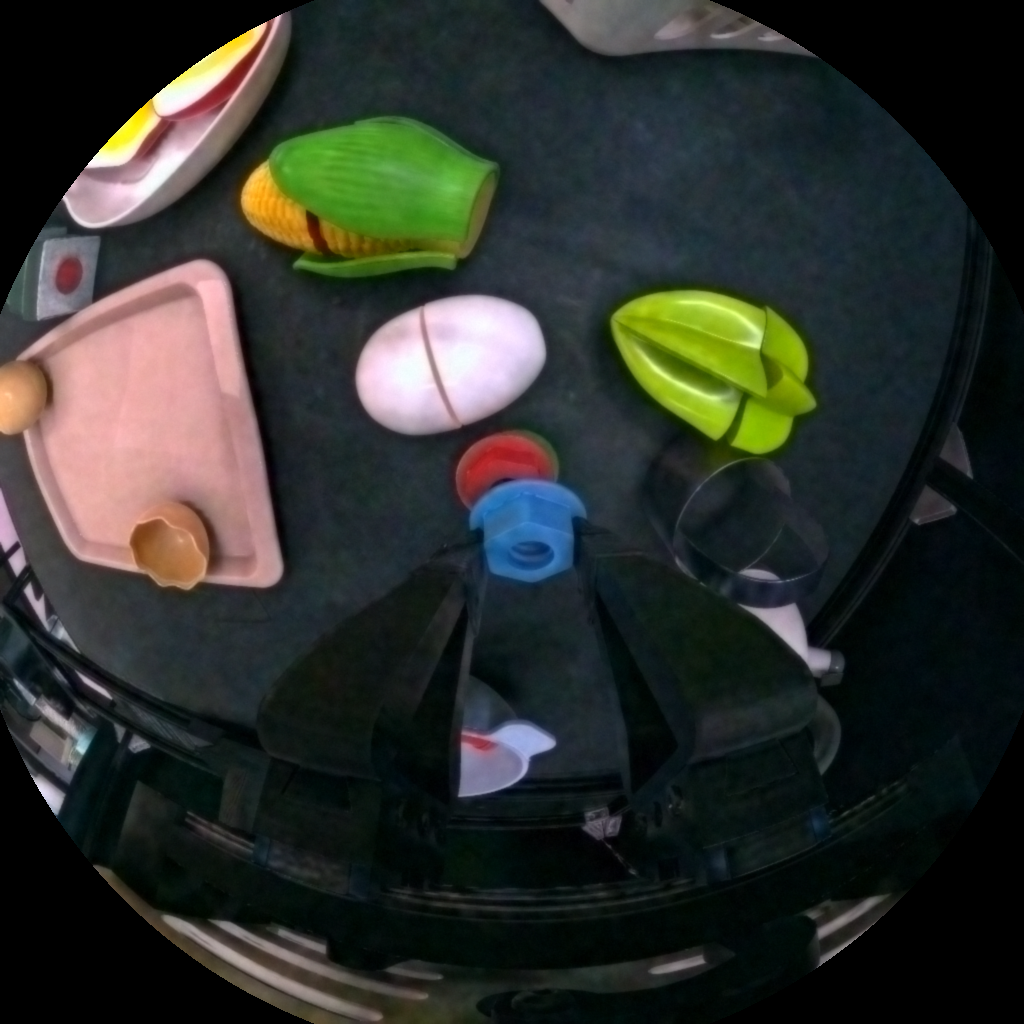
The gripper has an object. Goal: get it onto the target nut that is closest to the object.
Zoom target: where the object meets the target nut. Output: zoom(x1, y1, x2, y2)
zoom(430, 420, 610, 600)
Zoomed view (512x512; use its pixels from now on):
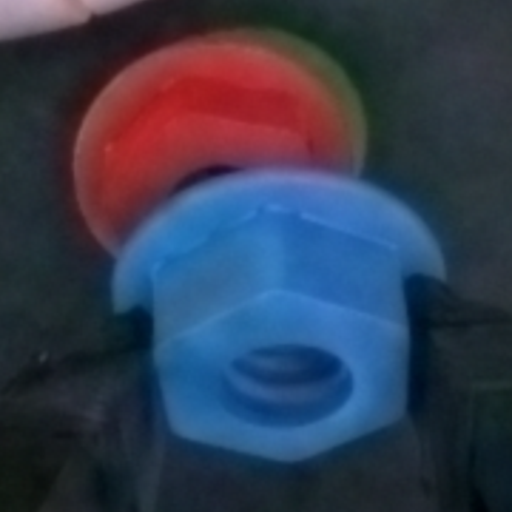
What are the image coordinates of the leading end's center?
(278, 287)
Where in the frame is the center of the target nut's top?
(221, 218)
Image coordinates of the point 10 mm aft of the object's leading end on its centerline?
(283, 362)
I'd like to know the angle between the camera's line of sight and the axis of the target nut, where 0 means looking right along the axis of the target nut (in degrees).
29°
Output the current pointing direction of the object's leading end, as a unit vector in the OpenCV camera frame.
[-0.02, -0.72, 0.70]
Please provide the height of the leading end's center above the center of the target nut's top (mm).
12.4 mm
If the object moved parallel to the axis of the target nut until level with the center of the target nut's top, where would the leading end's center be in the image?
(267, 228)
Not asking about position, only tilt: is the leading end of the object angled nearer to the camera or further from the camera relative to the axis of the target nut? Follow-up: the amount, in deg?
Nearer, 14°
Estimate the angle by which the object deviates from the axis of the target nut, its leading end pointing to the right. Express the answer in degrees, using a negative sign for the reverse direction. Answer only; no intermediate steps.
5
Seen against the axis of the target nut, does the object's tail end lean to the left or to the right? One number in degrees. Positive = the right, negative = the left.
-5
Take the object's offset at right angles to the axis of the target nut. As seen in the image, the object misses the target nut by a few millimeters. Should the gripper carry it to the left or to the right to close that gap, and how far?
To the left, 4.9 mm
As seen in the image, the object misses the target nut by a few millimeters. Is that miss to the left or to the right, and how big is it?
To the right, 4.9 mm
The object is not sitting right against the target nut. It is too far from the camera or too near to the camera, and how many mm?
Too far from the camera, by 2.2 mm.
